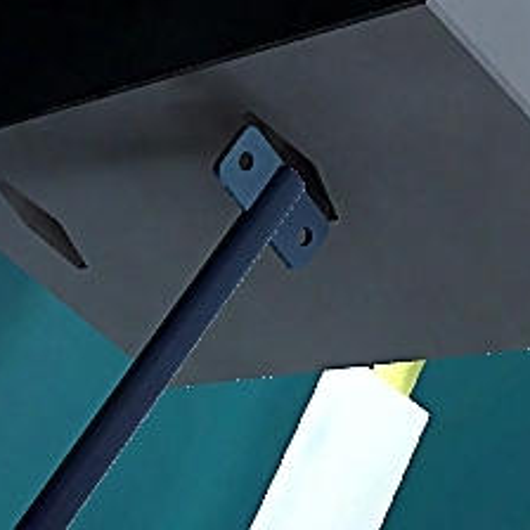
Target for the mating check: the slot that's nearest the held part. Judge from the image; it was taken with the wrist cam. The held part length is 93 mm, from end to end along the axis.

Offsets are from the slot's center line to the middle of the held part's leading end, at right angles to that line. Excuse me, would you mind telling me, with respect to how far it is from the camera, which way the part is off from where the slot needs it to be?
Too near the camera
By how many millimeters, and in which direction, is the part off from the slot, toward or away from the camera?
7 mm toward the camera
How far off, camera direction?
7 mm too close to the camera.
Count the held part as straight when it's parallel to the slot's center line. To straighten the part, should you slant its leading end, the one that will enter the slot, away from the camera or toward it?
away
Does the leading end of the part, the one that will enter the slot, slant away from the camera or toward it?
toward
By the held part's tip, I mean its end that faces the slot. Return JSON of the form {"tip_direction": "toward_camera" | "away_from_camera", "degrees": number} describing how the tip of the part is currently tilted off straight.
{"tip_direction": "toward_camera", "degrees": 7}
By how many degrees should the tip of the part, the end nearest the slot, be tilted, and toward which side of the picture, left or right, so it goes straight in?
13° to the left
